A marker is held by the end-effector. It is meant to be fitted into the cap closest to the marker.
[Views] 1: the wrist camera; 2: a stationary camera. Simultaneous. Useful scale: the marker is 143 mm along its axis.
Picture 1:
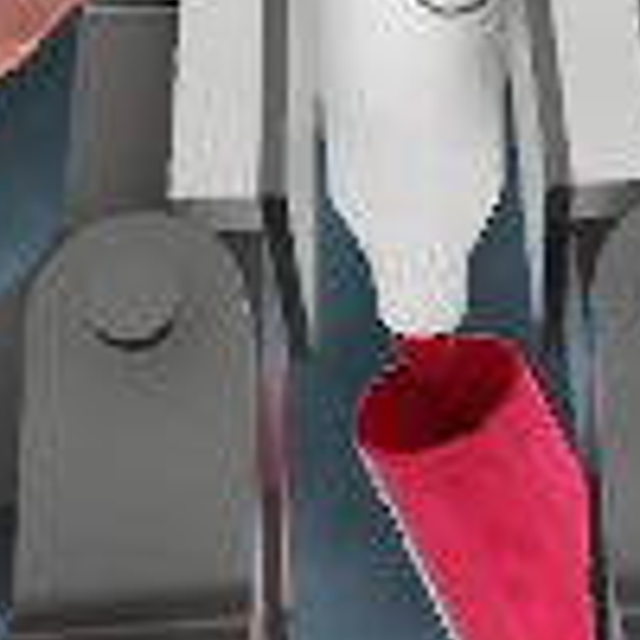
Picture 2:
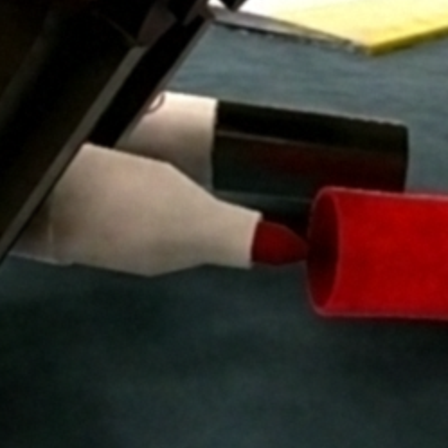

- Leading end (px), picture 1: (425, 377)
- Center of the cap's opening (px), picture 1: (435, 395)
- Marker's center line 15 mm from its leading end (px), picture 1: (417, 209)
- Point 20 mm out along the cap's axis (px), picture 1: (332, 187)
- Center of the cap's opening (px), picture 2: (321, 250)
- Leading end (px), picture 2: (307, 252)
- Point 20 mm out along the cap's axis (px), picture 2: (137, 240)
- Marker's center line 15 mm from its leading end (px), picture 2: (177, 224)
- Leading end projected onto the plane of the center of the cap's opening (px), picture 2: (321, 253)
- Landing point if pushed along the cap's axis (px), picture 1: (433, 394)

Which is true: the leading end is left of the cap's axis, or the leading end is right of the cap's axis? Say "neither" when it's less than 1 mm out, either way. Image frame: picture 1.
neither

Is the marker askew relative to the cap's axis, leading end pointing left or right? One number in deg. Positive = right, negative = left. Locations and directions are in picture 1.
-19.7

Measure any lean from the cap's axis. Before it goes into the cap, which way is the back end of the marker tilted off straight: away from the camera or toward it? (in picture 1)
The back end is tilted 5.7° toward the camera.

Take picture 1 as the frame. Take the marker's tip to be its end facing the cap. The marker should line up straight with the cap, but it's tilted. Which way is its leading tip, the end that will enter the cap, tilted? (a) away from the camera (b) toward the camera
a

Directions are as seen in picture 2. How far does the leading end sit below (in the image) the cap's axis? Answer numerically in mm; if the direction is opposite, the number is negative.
0.3
